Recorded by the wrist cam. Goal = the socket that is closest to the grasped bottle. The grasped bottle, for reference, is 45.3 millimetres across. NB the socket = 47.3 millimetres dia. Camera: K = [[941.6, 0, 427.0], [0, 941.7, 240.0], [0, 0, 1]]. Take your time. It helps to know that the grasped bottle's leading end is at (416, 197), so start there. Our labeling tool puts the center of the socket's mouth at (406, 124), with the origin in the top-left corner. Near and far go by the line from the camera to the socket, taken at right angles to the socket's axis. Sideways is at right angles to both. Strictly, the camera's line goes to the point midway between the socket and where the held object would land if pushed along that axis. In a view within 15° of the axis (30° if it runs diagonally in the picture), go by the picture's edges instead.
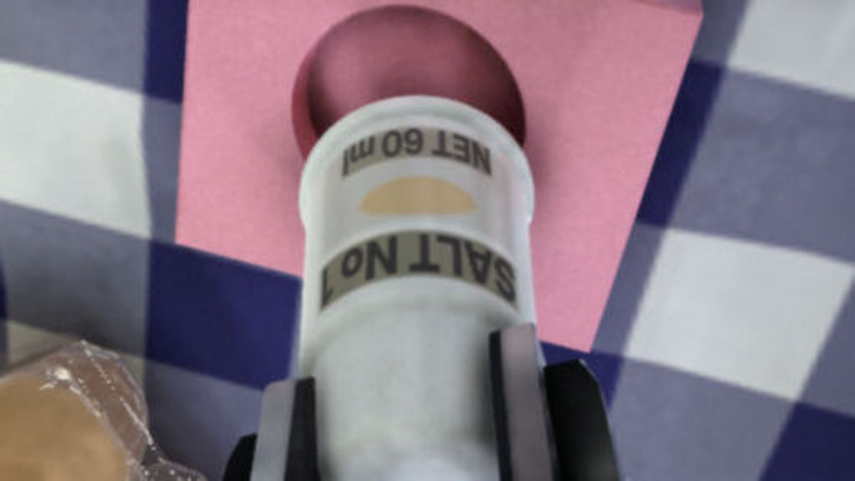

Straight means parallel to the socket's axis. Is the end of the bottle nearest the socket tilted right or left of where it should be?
left
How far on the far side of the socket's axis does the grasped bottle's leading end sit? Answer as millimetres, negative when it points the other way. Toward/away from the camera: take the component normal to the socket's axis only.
+9.0
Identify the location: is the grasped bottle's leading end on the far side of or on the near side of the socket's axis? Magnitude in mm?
9.0 mm to the far side
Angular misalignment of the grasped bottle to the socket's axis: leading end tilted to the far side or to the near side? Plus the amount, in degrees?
3° to the near side
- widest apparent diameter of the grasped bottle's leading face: 232 px
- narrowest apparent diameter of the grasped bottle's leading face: 191 px
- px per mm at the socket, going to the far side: 4.6
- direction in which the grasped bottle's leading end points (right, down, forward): [-0.02, -0.60, 0.80]
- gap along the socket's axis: 8.2 mm
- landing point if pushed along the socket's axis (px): (424, 179)
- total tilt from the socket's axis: 15°
